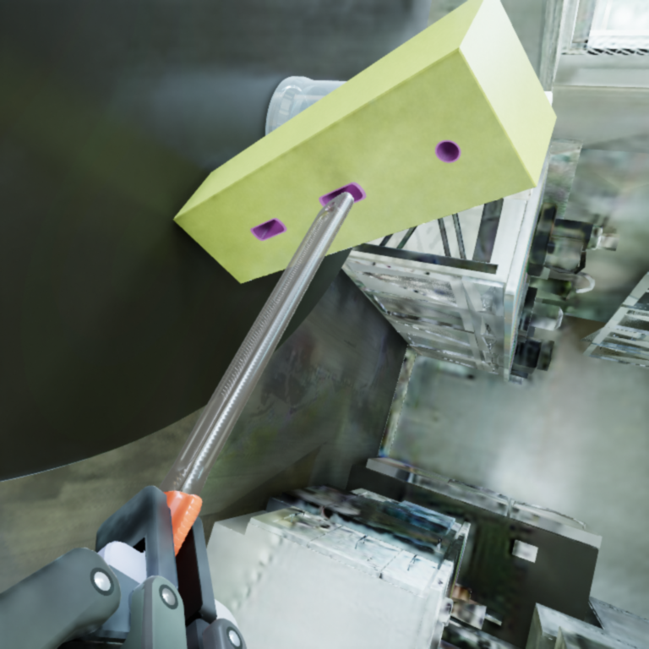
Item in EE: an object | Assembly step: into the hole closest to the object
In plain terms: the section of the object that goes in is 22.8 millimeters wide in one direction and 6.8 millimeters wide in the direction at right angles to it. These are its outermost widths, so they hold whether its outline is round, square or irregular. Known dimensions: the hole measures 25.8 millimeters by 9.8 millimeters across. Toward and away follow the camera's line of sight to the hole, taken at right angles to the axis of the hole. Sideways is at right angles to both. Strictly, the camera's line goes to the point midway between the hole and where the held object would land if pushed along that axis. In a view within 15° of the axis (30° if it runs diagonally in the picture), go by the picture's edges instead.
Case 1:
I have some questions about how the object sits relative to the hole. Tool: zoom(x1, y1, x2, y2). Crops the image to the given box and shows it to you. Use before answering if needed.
zoom(240, 130, 420, 310)
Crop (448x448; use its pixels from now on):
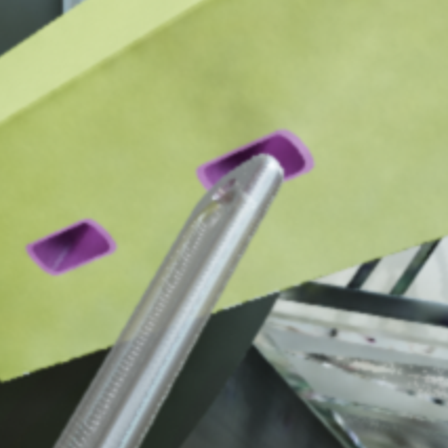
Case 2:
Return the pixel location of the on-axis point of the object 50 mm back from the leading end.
(168,315)
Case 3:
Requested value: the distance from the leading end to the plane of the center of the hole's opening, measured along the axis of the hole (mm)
2.1 mm
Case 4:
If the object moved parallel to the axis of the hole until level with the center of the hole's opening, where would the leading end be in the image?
(254,166)
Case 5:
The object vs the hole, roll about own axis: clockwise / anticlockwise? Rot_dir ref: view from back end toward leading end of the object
Anticlockwise
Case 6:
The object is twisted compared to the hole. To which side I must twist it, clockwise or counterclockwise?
Clockwise
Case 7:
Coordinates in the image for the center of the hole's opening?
(253,168)
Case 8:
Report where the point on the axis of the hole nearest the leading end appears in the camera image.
(250,174)
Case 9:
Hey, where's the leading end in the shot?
(250,173)
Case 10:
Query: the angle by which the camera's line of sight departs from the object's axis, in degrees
37°
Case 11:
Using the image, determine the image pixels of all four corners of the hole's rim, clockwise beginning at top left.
(198,169), (283,131), (311,166), (226,202)
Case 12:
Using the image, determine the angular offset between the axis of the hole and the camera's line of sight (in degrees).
47°
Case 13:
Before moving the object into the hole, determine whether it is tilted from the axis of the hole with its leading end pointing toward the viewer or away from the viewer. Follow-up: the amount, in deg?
Away, 10°
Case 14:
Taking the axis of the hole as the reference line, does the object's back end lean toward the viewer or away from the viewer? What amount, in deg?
Toward, 10°
